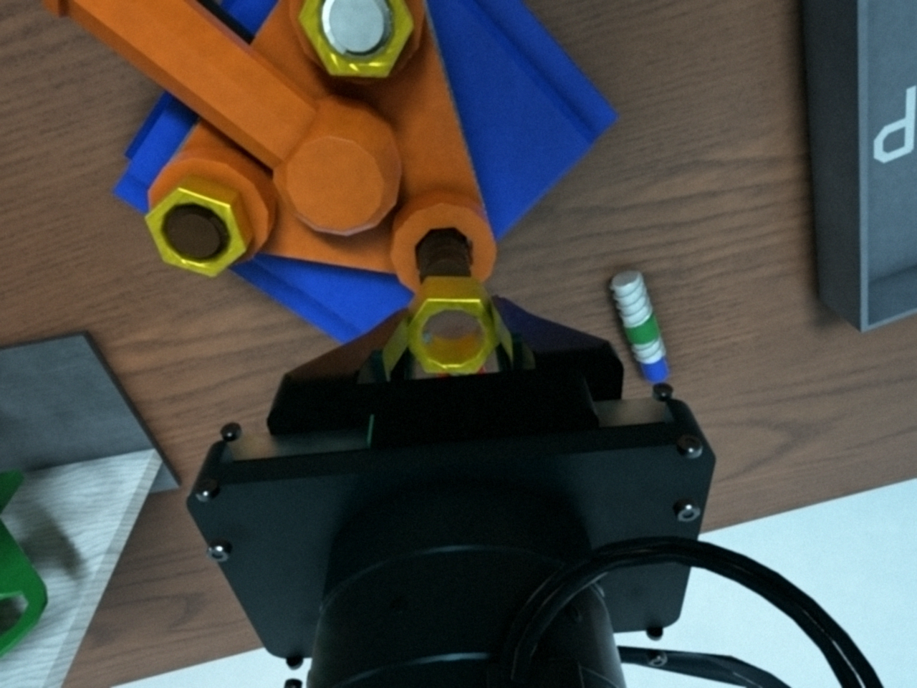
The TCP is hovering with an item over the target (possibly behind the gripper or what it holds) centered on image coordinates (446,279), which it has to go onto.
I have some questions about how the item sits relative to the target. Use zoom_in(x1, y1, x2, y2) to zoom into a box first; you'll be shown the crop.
zoom_in(350, 220, 520, 390)
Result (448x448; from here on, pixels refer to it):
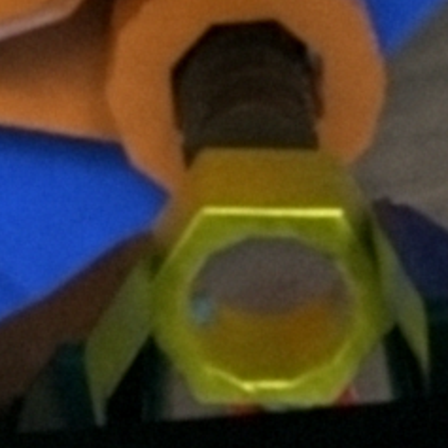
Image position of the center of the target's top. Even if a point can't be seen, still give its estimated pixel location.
(252, 155)
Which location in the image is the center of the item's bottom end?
(266, 246)
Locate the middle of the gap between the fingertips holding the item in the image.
(267, 264)
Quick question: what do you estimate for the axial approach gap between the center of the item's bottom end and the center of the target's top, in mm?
20.1 mm
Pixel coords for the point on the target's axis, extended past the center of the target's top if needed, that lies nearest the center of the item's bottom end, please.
(264, 225)
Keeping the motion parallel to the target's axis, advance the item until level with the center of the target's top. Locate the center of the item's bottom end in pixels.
(254, 175)
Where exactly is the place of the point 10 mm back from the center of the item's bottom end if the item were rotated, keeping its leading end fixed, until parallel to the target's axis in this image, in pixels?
(273, 286)
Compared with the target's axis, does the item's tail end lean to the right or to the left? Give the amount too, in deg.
Left, 4 degrees
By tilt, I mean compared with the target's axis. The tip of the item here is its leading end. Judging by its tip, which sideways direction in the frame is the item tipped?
Right
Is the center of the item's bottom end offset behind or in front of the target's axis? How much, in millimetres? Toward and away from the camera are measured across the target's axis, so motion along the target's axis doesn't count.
Behind, 3.2 mm
